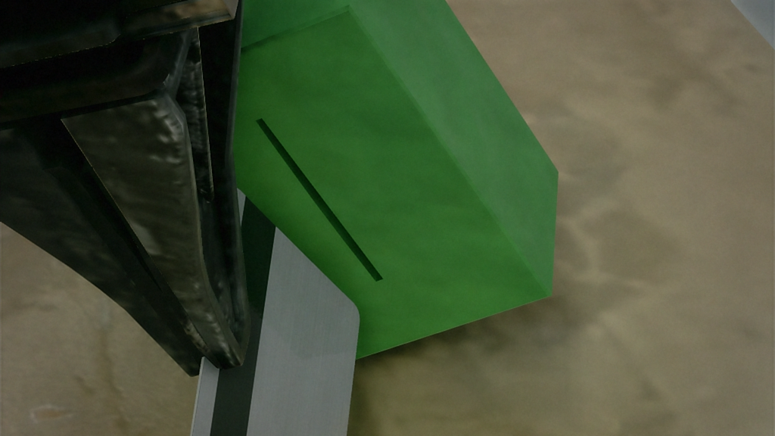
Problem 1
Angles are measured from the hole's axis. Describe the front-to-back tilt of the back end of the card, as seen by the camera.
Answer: Leaning away from the camera

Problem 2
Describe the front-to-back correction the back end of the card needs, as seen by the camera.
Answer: Leaning toward the camera

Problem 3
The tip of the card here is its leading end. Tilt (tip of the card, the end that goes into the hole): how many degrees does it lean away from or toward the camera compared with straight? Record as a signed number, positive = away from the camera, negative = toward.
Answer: -10°

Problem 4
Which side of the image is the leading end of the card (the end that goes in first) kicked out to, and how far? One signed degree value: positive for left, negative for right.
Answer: 2°

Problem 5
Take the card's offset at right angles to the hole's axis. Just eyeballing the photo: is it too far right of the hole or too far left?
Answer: It's too far left.

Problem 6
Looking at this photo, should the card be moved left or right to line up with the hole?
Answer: It should be moved right.

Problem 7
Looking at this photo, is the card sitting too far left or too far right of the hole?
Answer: It's sitting too far left.
